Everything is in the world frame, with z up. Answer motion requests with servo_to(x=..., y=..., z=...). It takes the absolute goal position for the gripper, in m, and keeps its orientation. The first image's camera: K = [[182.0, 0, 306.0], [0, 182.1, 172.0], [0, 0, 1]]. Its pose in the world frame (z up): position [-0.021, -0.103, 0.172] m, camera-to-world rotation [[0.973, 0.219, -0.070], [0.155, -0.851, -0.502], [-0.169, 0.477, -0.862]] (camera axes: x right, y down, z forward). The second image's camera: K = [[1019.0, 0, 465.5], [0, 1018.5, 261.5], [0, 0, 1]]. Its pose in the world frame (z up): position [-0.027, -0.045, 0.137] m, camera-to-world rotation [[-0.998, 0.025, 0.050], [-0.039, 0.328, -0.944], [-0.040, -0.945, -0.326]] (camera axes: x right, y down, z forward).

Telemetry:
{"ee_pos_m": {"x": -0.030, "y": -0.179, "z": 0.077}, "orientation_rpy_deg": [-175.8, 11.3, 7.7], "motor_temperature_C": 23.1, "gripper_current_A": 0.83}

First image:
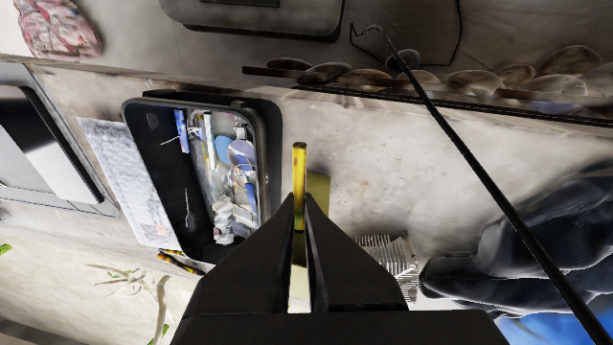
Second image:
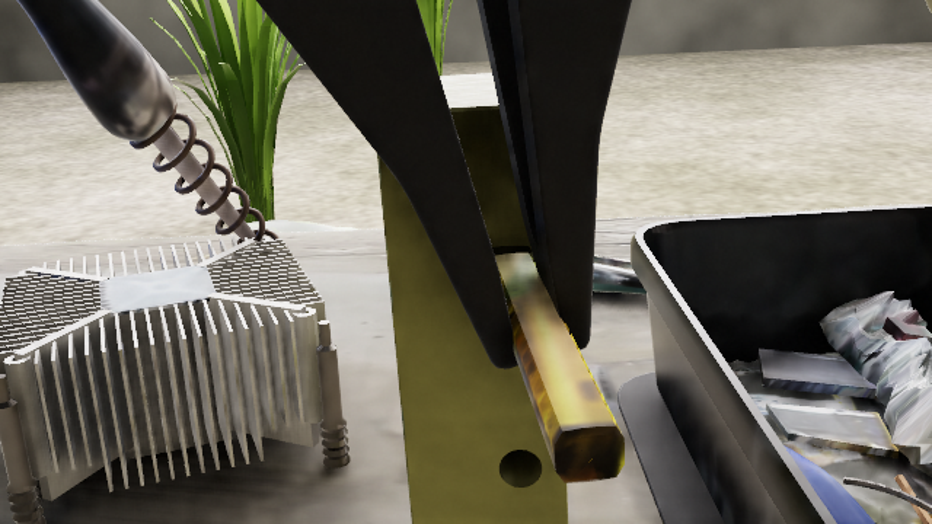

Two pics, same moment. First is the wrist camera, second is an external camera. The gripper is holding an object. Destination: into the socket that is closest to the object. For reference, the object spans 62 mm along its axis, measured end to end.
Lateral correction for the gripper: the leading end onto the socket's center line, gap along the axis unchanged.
servo_to(x=-0.030, y=-0.179, z=0.077)
